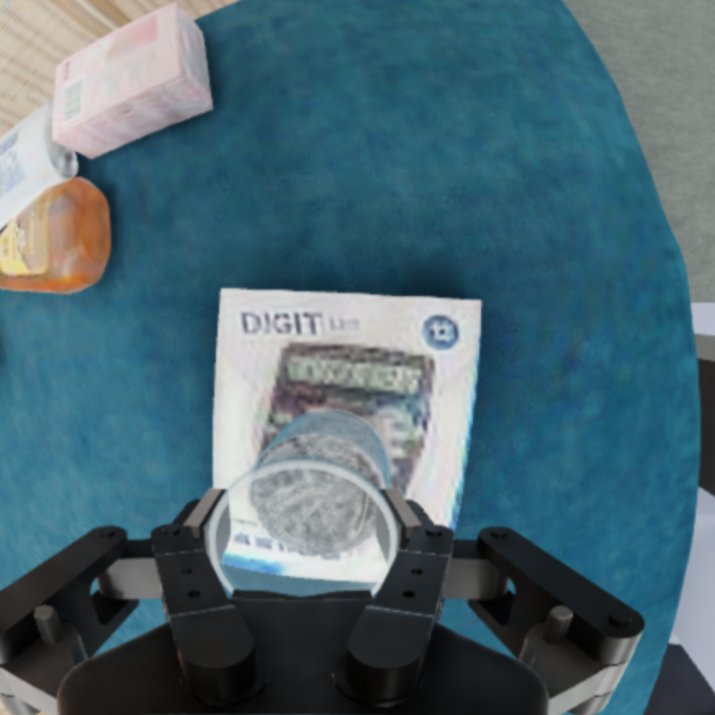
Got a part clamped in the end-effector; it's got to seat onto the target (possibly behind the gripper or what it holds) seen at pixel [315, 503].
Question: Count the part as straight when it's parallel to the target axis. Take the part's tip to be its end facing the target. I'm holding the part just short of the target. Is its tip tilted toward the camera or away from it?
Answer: Away from the camera.
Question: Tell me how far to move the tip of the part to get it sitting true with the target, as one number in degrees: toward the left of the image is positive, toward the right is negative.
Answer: -9°
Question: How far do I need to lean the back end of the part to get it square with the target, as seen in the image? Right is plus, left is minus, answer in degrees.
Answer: -9°
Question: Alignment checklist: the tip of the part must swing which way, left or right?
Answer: right
